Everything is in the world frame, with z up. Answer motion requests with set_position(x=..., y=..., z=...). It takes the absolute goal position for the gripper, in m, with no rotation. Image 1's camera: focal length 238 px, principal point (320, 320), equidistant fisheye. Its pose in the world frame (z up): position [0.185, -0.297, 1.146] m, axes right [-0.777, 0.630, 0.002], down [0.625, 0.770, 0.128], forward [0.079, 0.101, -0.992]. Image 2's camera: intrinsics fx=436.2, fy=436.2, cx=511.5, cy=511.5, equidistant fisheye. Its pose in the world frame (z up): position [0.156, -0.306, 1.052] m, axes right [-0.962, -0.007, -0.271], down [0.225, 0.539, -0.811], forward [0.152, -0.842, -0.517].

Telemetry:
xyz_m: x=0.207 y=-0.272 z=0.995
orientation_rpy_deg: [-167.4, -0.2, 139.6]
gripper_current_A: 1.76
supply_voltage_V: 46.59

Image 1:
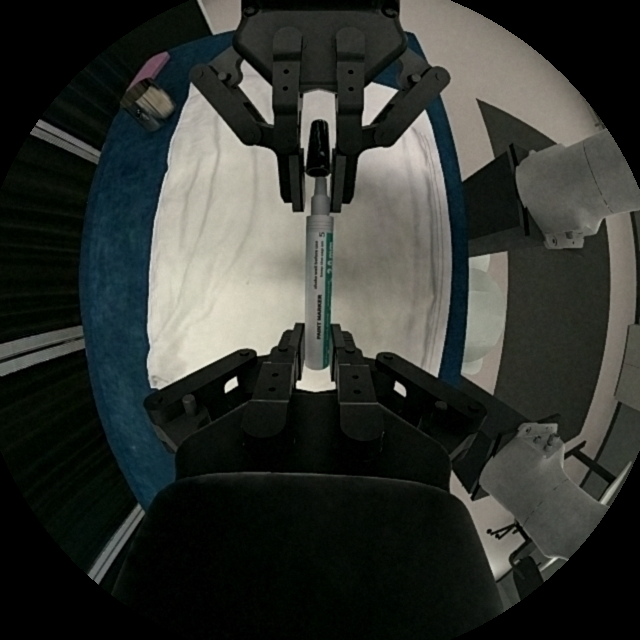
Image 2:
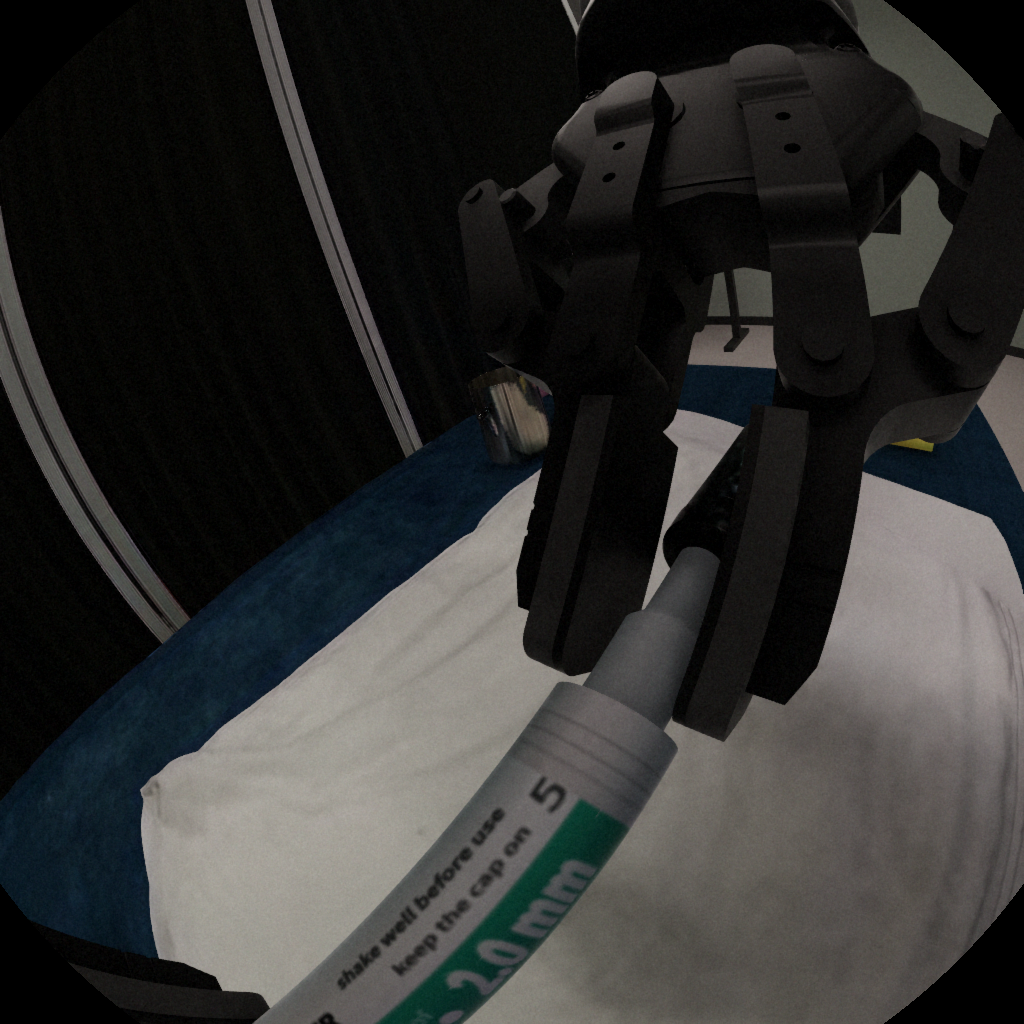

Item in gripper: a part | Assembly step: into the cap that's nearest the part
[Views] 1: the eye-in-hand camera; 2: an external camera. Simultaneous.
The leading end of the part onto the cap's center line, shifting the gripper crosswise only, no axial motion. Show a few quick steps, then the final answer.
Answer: Now at x=0.207 y=-0.272 z=0.995
Move by x=0.002 y=-0.001 z=-0.008
x: 0.207 + 0.002 = 0.209
y: -0.272 - 0.001 = -0.273
z: 0.995 - 0.008 = 0.987
=> set_position(x=0.209, y=-0.273, z=0.987)
